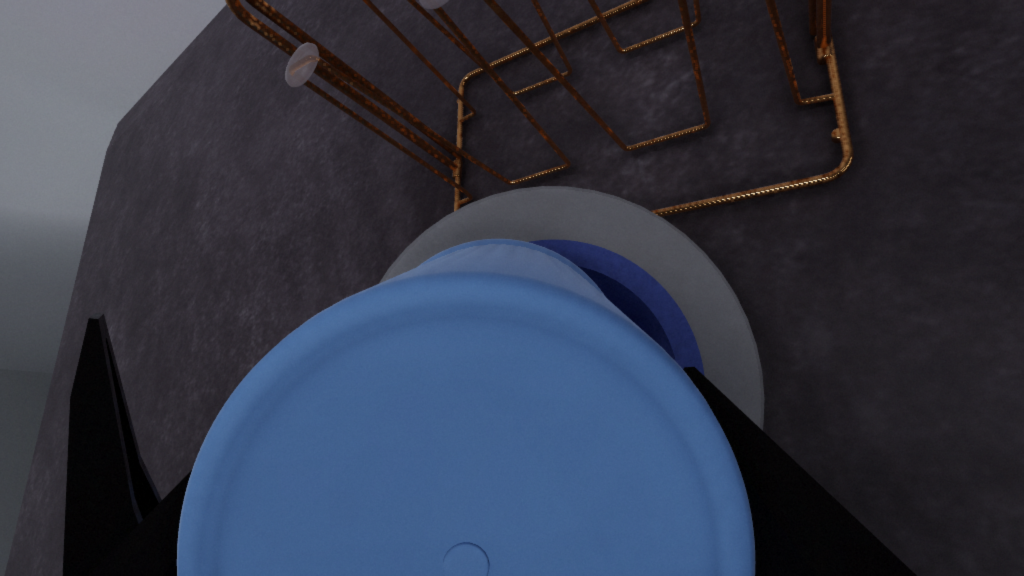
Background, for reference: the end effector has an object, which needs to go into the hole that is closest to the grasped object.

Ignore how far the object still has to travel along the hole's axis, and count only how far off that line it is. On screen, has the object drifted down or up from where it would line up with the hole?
Up
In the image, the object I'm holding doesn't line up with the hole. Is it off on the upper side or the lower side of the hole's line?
upper
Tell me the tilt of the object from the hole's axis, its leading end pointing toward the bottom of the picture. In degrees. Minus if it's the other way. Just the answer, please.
-11
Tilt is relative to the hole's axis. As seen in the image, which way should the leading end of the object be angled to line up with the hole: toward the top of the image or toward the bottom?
bottom
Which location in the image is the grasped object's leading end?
(498, 366)
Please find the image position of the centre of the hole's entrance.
(557, 383)
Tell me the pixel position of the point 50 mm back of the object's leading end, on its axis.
(491, 409)
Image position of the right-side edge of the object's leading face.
(624, 366)
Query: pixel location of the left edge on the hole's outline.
(433, 384)
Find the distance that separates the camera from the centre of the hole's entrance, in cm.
16.0 cm
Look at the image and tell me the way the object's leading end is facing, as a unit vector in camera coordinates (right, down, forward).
[0.00, -0.01, 1.00]
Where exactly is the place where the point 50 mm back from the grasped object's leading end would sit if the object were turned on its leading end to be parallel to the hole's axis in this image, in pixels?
(495, 364)
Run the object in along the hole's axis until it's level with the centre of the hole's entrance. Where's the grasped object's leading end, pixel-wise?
(498, 366)
